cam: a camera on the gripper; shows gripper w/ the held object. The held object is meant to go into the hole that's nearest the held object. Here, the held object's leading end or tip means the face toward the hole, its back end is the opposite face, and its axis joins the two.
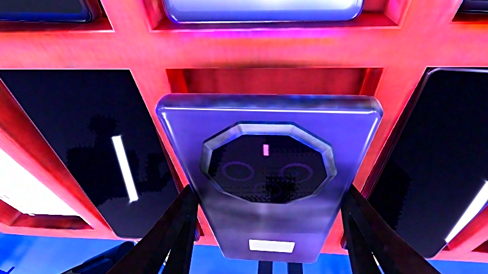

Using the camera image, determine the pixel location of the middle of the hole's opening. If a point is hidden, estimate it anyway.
(270, 186)

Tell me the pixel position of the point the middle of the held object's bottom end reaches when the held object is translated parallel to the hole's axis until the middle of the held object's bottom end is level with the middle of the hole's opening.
(270, 184)

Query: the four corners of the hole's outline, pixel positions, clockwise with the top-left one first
(163, 66), (384, 67), (322, 243), (221, 237)

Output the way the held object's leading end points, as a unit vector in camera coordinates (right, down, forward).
[0.06, -0.71, 0.70]

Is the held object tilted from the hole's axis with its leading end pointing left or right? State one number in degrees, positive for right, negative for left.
-1

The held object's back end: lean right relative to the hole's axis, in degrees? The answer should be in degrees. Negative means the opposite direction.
1

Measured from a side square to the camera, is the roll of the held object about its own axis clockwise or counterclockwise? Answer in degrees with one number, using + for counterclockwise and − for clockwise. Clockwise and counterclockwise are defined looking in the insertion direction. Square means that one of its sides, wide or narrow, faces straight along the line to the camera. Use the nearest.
2

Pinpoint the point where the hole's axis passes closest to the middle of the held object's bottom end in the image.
(269, 207)

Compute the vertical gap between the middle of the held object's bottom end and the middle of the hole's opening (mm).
15.9 mm

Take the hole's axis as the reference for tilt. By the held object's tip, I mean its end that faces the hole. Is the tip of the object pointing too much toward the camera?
Yes

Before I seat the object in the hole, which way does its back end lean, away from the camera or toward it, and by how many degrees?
Away from the camera, by 4 degrees.

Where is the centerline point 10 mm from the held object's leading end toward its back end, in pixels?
(268, 221)

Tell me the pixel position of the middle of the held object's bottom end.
(268, 205)

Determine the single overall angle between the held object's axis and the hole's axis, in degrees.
4°
